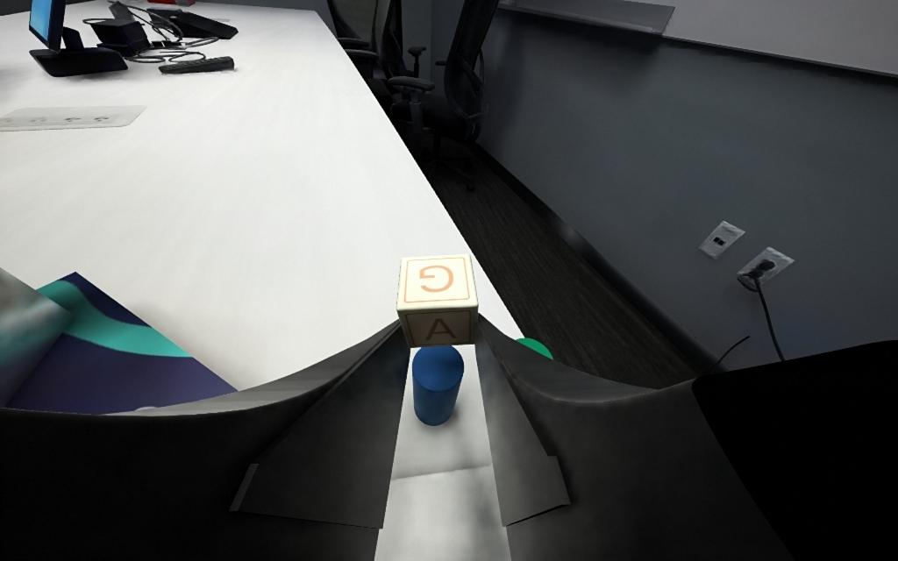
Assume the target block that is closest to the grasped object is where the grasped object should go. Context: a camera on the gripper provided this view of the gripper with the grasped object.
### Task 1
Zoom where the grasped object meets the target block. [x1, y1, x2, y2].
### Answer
[330, 210, 540, 420]
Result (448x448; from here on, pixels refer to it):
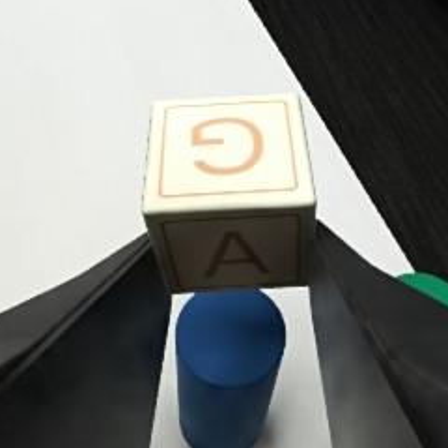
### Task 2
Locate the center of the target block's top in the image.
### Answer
(231, 330)
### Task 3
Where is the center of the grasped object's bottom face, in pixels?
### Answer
(237, 235)
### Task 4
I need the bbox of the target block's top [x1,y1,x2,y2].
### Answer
[174, 280, 287, 387]
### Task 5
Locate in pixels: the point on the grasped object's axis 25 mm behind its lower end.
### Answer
(232, 160)
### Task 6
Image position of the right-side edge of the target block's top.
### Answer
(287, 336)
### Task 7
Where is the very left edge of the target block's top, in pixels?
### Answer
(174, 324)
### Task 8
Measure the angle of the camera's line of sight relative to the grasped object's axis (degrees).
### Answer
34°
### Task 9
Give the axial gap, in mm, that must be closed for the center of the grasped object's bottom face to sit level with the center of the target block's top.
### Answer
32.9 mm
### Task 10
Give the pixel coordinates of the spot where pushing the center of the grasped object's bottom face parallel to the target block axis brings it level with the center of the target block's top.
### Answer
(230, 308)
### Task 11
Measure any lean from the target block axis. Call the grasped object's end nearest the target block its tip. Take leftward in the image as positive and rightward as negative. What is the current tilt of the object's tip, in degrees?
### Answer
-6°
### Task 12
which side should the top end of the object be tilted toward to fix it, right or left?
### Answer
right
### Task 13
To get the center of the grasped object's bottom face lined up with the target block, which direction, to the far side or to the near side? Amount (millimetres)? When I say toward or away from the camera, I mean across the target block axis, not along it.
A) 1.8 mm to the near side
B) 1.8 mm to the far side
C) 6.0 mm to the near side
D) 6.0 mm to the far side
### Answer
C
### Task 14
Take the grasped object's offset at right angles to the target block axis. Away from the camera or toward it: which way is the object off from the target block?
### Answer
away
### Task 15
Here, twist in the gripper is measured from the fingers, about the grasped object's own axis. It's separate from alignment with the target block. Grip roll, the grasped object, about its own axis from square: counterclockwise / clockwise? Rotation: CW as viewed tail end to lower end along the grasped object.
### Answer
Counterclockwise
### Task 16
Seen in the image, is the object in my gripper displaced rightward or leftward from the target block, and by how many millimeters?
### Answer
Leftward, 0.8 mm
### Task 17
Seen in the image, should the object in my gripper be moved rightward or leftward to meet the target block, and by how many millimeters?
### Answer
Rightward, 0.8 mm
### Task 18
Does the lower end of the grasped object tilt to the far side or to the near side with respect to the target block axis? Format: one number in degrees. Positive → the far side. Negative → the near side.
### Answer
1
